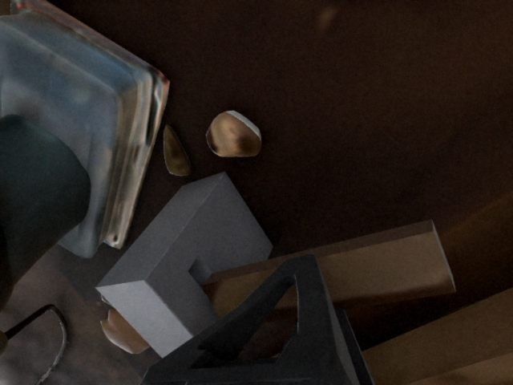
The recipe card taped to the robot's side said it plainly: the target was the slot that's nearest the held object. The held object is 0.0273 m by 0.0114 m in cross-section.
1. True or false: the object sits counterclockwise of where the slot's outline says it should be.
False.
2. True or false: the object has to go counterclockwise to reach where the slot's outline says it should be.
True.
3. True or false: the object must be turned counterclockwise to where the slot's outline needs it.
True
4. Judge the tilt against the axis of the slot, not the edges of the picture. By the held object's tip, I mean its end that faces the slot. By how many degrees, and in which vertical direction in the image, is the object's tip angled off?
5° down
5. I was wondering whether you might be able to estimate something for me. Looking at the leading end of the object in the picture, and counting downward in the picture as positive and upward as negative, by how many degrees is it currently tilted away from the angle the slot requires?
+5°
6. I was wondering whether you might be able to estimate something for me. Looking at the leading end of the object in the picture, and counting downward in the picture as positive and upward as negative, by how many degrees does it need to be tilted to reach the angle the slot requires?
-5°
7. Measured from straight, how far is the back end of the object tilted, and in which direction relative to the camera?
5°, away from the camera
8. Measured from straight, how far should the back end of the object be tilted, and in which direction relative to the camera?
5°, toward the camera
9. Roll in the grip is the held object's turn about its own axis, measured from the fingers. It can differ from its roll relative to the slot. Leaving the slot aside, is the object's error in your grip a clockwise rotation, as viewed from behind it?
Yes
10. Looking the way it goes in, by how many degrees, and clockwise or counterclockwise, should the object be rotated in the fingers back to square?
It should be rotated 12° counterclockwise back to square.
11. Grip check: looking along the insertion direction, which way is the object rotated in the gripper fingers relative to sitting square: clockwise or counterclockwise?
Clockwise
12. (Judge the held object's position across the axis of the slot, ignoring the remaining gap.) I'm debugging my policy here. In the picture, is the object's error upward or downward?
Downward
